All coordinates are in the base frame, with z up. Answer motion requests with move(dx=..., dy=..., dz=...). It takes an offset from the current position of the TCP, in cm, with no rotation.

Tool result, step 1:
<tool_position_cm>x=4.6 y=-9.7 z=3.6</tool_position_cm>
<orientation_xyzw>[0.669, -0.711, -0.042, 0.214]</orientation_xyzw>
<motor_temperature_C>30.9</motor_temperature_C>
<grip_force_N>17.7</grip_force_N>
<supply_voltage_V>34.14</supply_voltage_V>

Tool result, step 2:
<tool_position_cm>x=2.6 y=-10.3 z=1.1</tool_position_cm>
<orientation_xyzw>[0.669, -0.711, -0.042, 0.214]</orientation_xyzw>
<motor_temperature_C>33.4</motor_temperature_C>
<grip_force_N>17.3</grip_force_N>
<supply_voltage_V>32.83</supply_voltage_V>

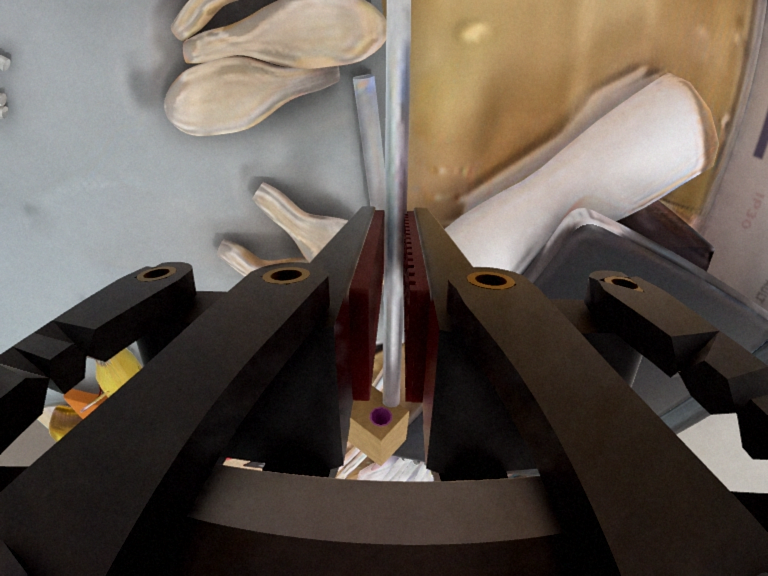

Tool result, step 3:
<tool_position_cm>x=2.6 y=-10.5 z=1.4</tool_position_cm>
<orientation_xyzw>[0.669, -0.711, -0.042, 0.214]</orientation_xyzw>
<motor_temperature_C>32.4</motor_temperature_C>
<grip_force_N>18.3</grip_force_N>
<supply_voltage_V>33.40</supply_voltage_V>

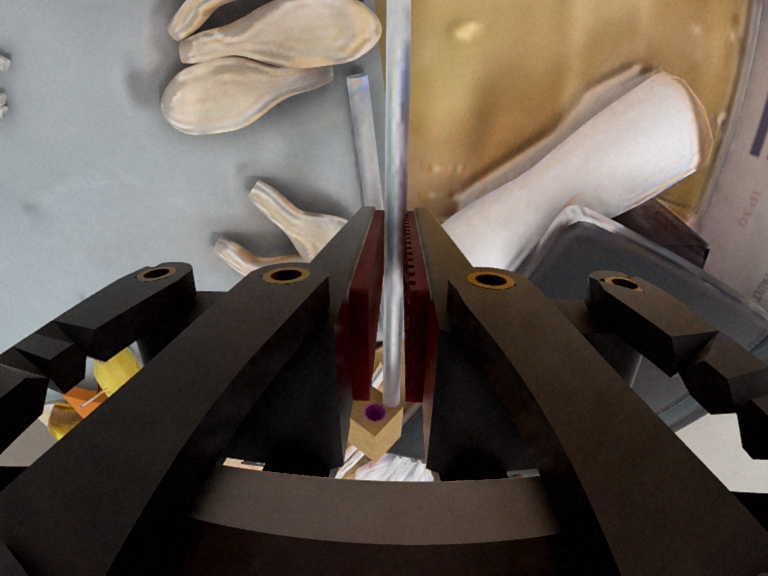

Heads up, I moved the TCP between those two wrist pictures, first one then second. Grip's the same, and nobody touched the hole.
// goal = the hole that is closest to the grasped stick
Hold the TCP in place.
move(dx=0.0, dy=0.0, dz=0.0)
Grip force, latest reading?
18.3 N
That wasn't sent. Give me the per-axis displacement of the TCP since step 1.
x=-2.0 y=-0.8 z=-2.2
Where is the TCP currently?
x=2.6 y=-10.5 z=1.4
